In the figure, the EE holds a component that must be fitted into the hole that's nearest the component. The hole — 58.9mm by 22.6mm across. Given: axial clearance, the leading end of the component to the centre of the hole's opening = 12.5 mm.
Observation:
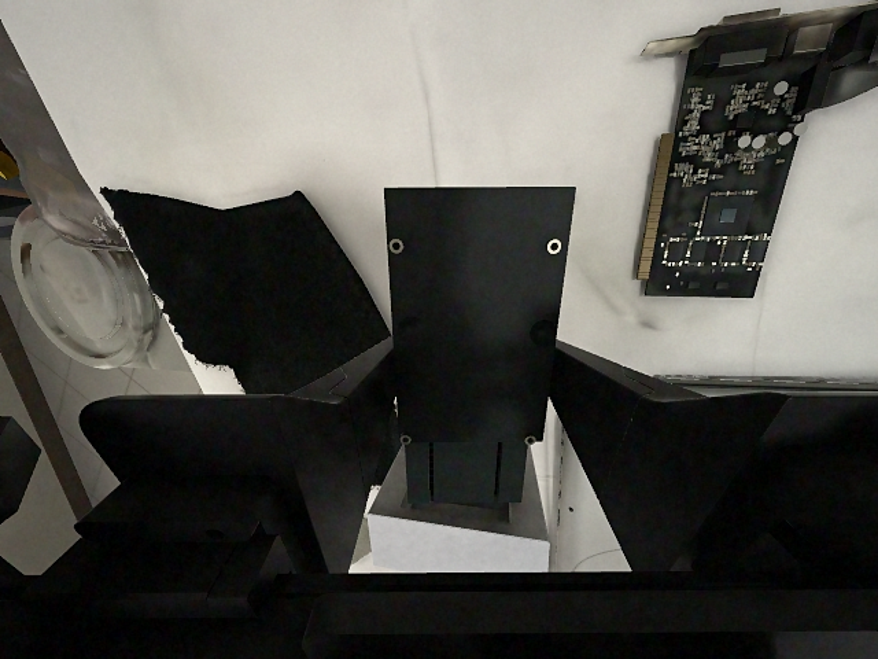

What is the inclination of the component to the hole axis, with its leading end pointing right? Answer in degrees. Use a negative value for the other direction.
-2
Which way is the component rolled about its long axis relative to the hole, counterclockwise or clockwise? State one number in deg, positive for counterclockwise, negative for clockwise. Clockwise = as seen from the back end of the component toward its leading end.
12
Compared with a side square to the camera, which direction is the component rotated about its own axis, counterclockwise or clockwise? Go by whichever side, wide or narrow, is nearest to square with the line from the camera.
counterclockwise
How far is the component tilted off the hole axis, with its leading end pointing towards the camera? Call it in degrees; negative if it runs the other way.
-4
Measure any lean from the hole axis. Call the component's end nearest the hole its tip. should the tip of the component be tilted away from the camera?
no
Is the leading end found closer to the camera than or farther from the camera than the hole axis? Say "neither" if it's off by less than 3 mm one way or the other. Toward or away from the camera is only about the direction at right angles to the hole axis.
closer
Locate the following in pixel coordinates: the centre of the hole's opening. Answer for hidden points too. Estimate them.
[456, 496]
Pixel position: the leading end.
[462, 485]
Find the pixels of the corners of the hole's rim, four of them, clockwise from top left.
[412, 475], [509, 487], [512, 523], [399, 507]
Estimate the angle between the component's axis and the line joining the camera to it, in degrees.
43°
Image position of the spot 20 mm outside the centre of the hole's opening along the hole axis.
[455, 466]
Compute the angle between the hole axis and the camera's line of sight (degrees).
44°
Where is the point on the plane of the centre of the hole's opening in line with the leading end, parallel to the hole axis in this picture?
[463, 504]
